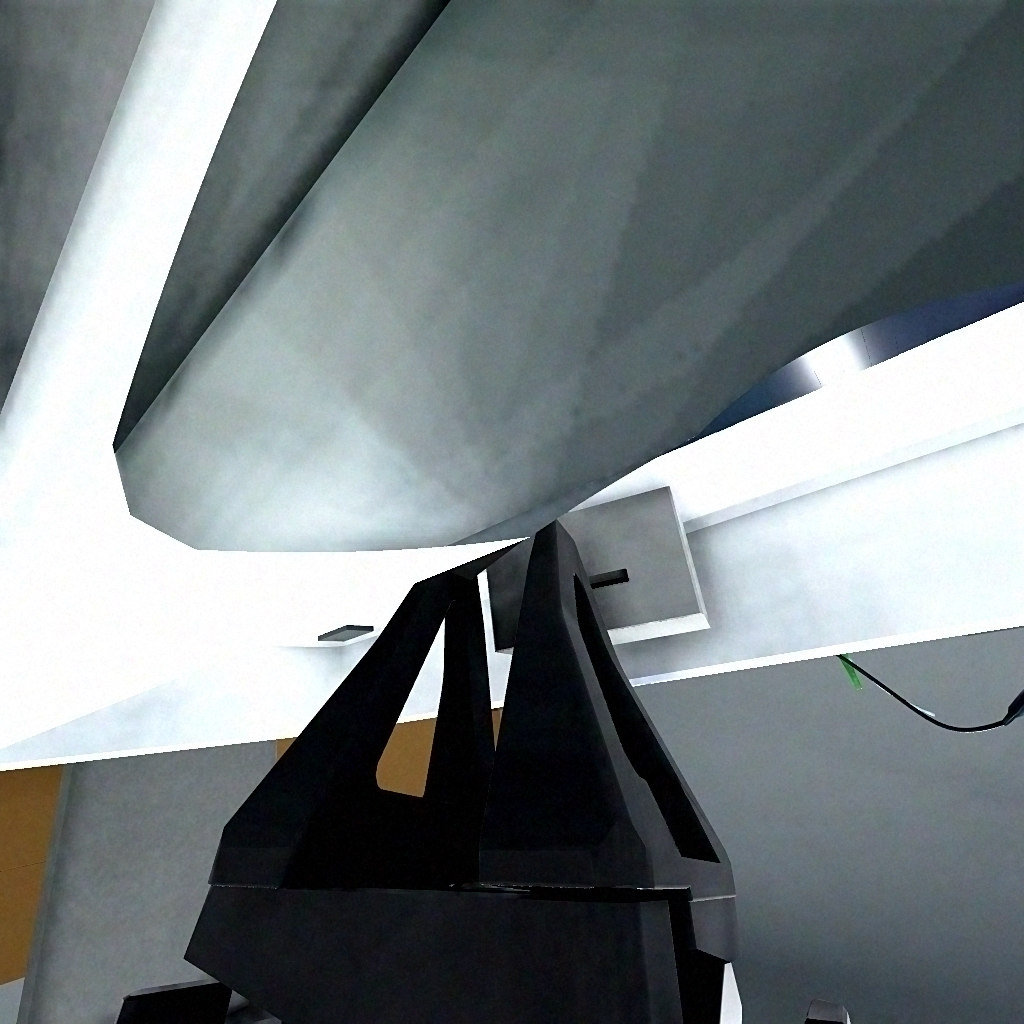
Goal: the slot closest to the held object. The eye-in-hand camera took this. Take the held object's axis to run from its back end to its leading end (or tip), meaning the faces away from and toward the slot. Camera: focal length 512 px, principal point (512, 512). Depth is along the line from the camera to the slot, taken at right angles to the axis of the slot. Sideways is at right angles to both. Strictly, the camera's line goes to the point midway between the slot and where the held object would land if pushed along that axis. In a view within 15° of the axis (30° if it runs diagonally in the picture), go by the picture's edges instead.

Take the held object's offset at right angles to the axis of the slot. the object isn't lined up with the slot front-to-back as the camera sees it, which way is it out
back, away from the camera

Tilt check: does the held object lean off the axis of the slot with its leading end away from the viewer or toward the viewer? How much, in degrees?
Toward, 4°

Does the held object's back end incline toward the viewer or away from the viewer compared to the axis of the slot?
Away

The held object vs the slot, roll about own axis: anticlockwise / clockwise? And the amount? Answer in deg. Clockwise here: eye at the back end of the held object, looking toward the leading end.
Anticlockwise, 23°

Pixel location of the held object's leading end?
(508, 546)

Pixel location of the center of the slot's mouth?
(575, 586)

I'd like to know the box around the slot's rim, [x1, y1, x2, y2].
[525, 568, 629, 603]

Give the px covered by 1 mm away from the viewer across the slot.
3.5

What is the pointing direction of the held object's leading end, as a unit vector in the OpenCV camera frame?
[0.45, 0.32, 0.84]

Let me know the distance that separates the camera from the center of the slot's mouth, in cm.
14.1 cm

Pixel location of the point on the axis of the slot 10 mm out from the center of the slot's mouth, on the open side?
(563, 579)

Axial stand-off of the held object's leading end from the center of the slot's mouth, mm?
11 mm

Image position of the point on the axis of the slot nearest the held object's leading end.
(562, 578)

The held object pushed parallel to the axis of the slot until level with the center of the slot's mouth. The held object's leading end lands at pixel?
(524, 556)
